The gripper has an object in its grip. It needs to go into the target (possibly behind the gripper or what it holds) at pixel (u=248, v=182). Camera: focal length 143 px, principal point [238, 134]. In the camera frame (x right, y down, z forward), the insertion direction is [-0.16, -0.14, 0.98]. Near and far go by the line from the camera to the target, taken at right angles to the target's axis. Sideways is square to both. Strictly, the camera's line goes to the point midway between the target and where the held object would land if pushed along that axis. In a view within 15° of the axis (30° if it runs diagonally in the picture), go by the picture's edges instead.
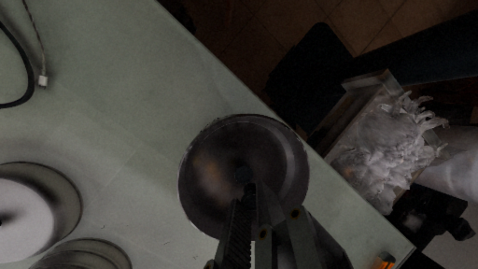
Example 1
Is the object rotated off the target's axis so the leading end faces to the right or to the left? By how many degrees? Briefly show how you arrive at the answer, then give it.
Leading end at [250, 188]
10 mm back along its center line: [252, 196]
If it were straight, that would be at [253, 193]
The difference has a component of 1.8 px to the left
At about 1.02 px/mm, that's 1.8 / 1.02 = 1.8 mm
Its rear end leans asin(1.8 / 10) = 10° that way, so its leading end points to the right
Answer: right, 10°
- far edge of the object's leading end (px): [253, 193]
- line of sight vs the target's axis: 30°
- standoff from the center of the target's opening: 13.0 mm
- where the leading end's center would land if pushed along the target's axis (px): [248, 182]
